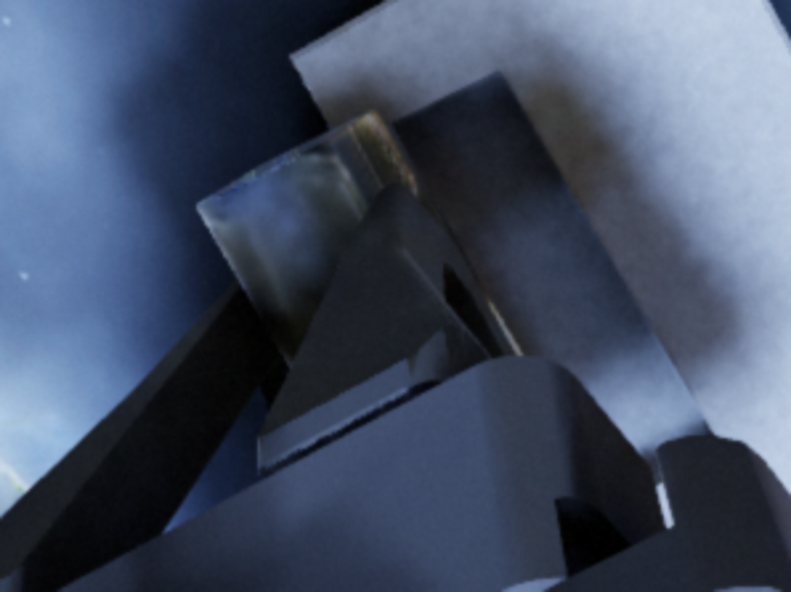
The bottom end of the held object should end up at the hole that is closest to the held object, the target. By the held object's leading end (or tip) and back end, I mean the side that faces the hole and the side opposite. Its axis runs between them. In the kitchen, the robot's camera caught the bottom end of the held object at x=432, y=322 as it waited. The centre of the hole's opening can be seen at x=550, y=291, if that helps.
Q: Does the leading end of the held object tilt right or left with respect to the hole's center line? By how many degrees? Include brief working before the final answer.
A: Leading end at x=432, y=322
10 mm back along its center line: x=418, y=343
If it were straight, that would be at x=420, y=340
The difference has a component of 2.4 px left
At about 7.21 px/mm, that's 2.4 / 7.21 = 0.3 mm
Its back end leans asin(0.3 / 10) = 2° that way, so its leading end points right
=> 2 degrees right

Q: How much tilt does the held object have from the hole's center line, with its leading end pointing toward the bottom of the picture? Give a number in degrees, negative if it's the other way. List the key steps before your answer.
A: Leading end at x=432, y=322
10 mm back along its center line: x=418, y=343
If it were straight, that would be at x=420, y=340
The difference has a component of 3.4 px toward the bottom of the picture
At about 7.16 px/mm, that's 3.4 / 7.16 = 0.5 mm
Its back end leans asin(0.5 / 10) = 3° that way, so its leading end points toward the top of the picture
=> -3

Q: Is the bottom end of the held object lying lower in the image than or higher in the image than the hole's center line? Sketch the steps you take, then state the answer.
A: Leading end at x=432, y=322, hole at x=550, y=291
Gap along the axis ≈ 2.6 mm
Pushed straight in, it lands at x=435, y=318
Its miss has a component of 29.6 px toward the bottom of the picture
Scale that way ≈ 6.81 px/mm
Offset = 29.6 / 6.81 = 4.3 mm
=> lower
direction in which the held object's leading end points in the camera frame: [0.14, -0.13, 0.98]
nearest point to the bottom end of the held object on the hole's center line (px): x=549, y=295
